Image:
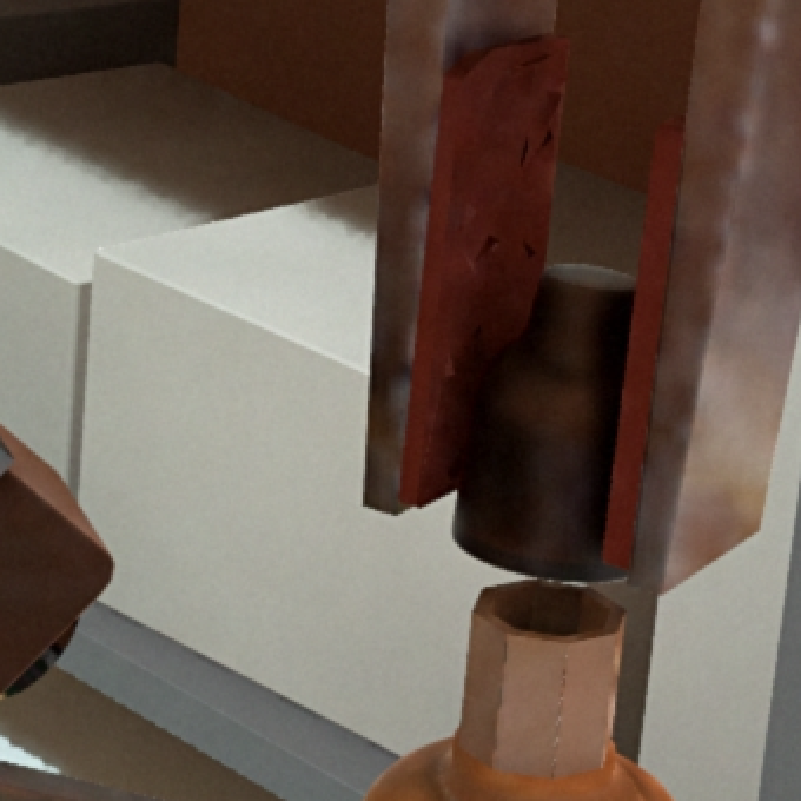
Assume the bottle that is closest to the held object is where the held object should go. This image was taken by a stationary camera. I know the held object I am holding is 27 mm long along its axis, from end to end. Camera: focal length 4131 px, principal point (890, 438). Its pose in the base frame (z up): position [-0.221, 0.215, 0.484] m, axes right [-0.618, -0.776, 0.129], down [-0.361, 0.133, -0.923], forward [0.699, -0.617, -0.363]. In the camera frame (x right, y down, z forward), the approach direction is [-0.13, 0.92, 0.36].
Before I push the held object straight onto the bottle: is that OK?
No. Swing the held object's top 2° left and 5° closer to the camera, pivoting on its lower end. Move the held object 3.1 mm closer to the camera. Then push it straight on.
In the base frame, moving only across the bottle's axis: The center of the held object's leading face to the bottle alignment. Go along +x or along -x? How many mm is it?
2.8 mm -x
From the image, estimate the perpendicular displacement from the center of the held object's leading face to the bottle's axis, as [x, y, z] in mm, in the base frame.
[-2.8, 1.5, 0.0]
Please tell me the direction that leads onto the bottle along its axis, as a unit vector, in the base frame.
[0.00, 0.00, -1.00]
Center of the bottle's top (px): (549, 609)
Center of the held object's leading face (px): (551, 549)
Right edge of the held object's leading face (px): (652, 564)
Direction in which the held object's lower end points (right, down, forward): [-0.17, 0.95, 0.28]
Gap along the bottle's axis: 4.9 mm
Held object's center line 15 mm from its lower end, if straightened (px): (567, 403)
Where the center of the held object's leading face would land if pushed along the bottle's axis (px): (546, 596)
